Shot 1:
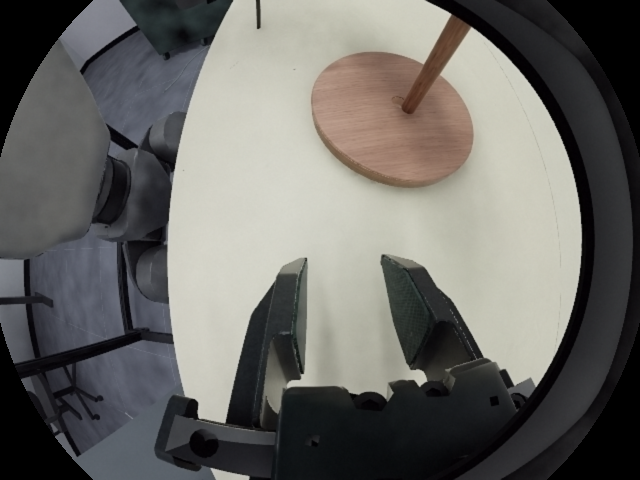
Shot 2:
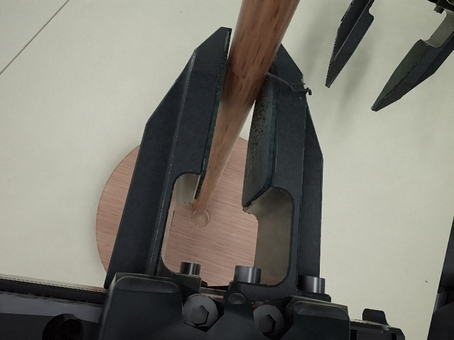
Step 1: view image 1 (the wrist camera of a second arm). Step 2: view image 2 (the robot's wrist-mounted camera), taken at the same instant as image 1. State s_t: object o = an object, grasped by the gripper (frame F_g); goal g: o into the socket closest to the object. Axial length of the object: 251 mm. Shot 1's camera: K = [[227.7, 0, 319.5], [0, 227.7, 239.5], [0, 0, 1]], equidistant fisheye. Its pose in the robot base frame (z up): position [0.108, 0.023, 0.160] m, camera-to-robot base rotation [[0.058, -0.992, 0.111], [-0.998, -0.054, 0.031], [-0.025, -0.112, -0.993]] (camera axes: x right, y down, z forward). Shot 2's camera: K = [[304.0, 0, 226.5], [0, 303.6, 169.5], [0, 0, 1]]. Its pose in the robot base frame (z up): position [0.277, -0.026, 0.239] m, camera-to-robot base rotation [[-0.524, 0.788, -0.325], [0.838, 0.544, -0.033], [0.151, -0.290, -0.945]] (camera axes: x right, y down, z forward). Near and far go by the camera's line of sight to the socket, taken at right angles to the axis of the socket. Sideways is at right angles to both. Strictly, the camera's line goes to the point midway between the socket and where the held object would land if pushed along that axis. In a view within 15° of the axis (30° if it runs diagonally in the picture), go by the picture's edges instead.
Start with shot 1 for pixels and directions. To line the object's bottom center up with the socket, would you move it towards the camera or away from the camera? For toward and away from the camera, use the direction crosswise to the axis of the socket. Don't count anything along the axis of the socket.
away
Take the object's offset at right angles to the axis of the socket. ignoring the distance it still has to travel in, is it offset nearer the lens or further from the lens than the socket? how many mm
nearer the lens, 4.5 mm
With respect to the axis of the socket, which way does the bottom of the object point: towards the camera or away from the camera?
away
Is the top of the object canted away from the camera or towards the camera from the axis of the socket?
towards
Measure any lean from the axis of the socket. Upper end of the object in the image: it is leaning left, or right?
right
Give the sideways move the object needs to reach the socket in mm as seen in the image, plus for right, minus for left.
-8.6 mm
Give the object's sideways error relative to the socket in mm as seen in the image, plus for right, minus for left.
+8.6 mm
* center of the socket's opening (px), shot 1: [399, 101]
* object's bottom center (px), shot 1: [407, 108]
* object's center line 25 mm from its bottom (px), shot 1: [418, 91]
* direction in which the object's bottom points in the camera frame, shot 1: [0.01, 0.03, 1.00]
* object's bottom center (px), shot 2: [199, 203]
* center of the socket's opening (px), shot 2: [200, 217]
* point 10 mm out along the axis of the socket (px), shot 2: [201, 215]
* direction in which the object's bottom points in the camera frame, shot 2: [-0.17, 0.36, 0.92]
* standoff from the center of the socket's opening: 1.5 mm
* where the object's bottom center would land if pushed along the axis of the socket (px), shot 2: [199, 204]
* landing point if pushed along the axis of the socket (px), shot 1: [407, 109]
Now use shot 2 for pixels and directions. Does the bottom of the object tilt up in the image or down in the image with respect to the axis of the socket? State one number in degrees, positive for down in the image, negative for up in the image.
4
